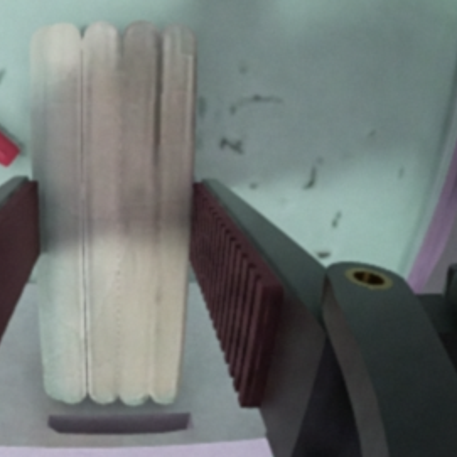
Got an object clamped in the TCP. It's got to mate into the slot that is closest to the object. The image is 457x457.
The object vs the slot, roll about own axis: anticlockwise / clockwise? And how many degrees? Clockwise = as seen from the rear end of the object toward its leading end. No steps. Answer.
Clockwise, 3 degrees
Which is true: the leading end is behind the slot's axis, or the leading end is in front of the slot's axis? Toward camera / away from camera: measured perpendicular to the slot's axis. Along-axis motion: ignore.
Behind
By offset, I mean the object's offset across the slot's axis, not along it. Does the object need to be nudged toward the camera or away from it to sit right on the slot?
Toward it
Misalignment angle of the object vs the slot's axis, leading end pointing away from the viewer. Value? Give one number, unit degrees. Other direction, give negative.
-16
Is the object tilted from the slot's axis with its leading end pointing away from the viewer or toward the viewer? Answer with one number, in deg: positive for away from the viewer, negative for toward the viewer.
-16
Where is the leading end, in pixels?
[112, 401]
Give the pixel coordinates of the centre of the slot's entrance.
[120, 424]
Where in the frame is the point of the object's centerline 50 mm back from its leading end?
[112, 255]
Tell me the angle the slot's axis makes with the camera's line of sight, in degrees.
35 degrees
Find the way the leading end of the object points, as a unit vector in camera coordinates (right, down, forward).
[-0.01, 0.95, 0.32]
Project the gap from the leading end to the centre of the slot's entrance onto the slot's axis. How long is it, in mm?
3.2 mm
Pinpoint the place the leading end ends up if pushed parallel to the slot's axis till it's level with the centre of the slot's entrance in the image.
[112, 407]
